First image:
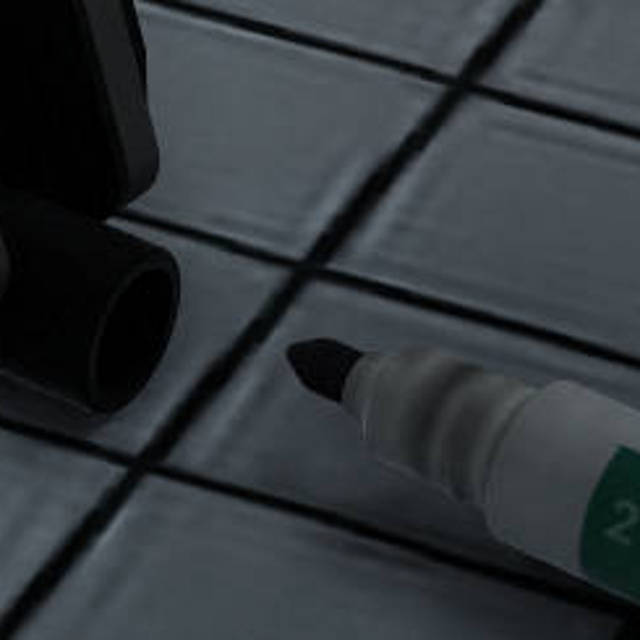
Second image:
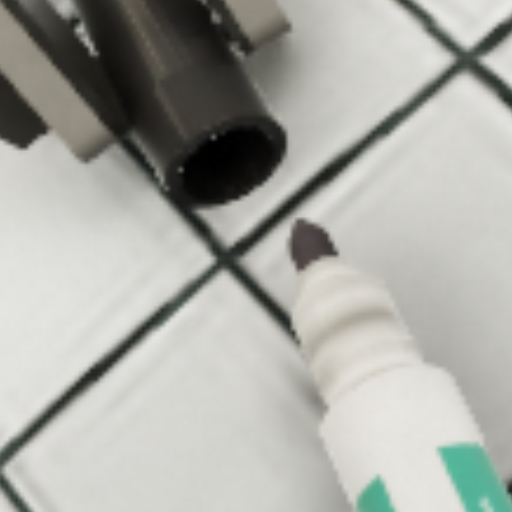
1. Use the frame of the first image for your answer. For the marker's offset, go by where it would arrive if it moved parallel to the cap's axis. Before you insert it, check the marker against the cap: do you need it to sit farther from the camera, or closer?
Closer
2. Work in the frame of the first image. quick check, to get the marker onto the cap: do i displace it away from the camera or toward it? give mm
toward the camera, 2 mm
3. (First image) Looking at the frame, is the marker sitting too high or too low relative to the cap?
Too high
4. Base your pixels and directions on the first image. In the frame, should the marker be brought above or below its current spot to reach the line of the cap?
Below
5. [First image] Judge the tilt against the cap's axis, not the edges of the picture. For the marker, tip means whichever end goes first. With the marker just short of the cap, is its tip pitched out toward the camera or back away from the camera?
Back away from the camera
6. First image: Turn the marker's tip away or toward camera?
toward
